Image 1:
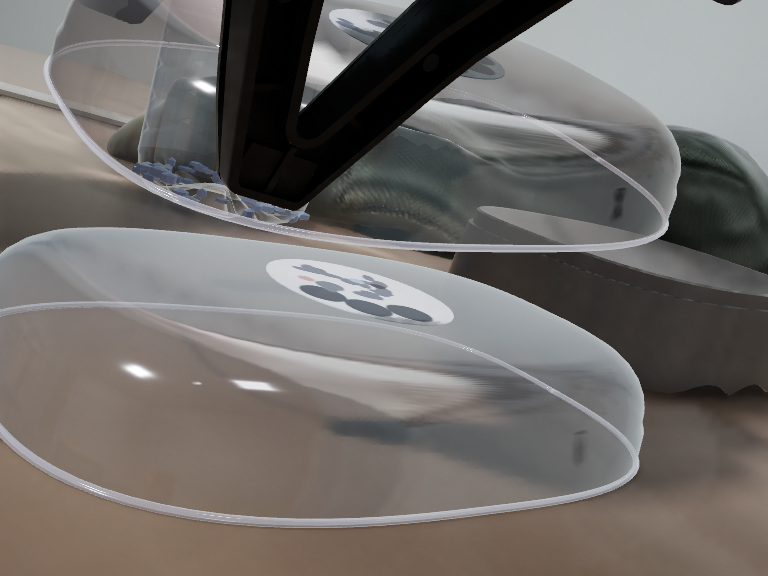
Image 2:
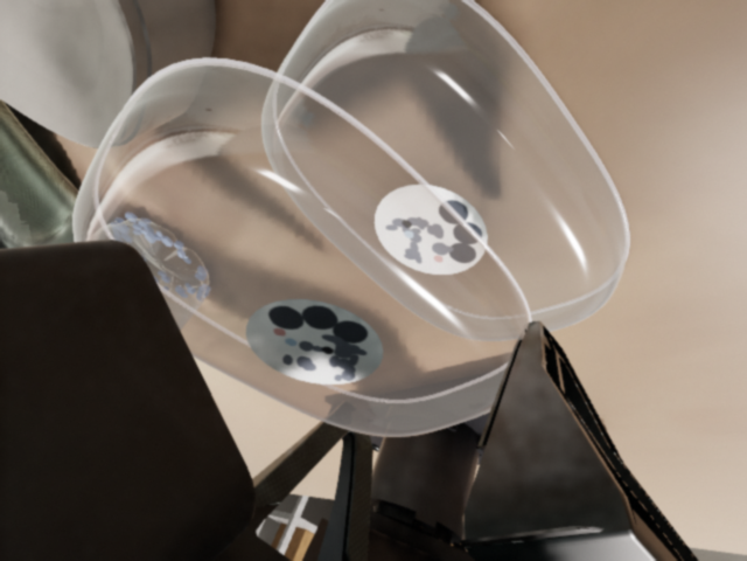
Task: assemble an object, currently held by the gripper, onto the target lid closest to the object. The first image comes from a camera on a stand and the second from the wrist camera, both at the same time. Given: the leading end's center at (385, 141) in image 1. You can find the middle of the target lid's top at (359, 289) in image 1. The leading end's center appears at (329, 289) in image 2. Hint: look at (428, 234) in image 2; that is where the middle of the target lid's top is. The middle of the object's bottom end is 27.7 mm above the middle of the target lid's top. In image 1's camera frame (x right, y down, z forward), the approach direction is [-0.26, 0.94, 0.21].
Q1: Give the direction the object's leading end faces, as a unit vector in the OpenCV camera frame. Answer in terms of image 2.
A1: [0.11, -0.69, 0.71]
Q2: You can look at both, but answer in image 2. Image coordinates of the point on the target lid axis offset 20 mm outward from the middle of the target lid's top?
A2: (410, 277)
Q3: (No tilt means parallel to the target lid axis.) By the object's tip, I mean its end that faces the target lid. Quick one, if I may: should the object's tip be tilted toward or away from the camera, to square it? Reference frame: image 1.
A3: Toward
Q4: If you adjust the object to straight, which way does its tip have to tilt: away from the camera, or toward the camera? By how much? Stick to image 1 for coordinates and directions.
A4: Toward the camera, 15 degrees
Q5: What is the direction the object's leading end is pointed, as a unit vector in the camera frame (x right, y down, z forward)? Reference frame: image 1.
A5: [-0.30, 0.84, 0.45]
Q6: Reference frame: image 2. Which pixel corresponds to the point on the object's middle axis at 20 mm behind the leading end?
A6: (316, 340)
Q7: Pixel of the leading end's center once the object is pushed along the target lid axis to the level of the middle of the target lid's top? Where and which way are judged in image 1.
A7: (352, 262)
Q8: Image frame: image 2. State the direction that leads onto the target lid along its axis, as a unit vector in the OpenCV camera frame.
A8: [0.35, -0.72, 0.61]
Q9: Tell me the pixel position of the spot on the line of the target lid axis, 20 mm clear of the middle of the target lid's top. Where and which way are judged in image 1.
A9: (386, 191)
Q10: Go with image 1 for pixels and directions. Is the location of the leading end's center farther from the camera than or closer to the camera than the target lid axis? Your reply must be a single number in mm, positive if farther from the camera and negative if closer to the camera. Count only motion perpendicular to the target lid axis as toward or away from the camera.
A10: 24.7
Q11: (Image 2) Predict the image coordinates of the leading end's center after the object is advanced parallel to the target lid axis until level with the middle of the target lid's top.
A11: (361, 232)
